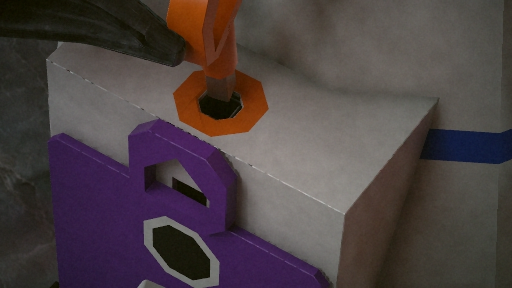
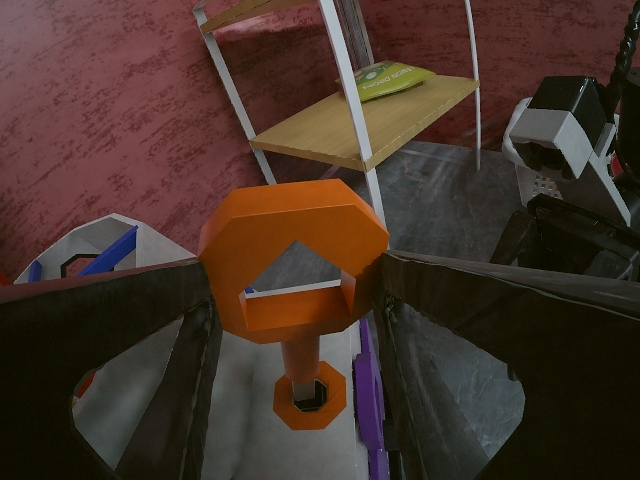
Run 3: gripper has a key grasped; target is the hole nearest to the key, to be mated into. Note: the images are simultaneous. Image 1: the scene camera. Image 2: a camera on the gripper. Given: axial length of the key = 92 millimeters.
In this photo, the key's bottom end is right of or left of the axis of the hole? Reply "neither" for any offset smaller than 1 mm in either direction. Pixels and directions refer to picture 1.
neither
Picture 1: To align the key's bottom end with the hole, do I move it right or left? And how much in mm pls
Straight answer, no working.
Left, 0.5 mm
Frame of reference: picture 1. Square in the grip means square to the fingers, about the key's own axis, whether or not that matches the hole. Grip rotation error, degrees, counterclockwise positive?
+9°
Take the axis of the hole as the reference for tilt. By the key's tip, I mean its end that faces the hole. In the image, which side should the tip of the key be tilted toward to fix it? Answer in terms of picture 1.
Left
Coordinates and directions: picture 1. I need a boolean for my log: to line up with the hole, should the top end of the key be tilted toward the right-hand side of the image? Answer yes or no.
yes
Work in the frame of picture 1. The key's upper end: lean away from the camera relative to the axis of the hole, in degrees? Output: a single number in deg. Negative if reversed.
-15
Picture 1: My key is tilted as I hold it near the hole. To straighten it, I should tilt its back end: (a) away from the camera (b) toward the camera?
a
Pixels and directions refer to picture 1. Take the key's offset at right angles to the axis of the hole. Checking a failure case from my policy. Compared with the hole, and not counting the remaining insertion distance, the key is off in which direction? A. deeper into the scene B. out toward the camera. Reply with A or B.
A
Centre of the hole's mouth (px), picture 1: (220, 101)
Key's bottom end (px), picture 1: (222, 93)
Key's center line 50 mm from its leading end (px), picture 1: (214, 22)
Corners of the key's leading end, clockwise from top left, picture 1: (216, 82), (234, 88), (228, 104), (210, 98)
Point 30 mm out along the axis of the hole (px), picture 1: (222, 41)
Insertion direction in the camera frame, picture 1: [-0.04, 0.66, 0.75]
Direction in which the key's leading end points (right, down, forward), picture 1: [0.04, 0.44, 0.90]
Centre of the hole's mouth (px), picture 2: (308, 394)
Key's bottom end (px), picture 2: (303, 393)
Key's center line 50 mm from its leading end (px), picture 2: (297, 322)
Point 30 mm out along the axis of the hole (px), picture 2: (284, 366)
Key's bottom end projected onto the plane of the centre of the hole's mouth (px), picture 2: (305, 395)
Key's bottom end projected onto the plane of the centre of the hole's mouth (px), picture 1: (222, 98)
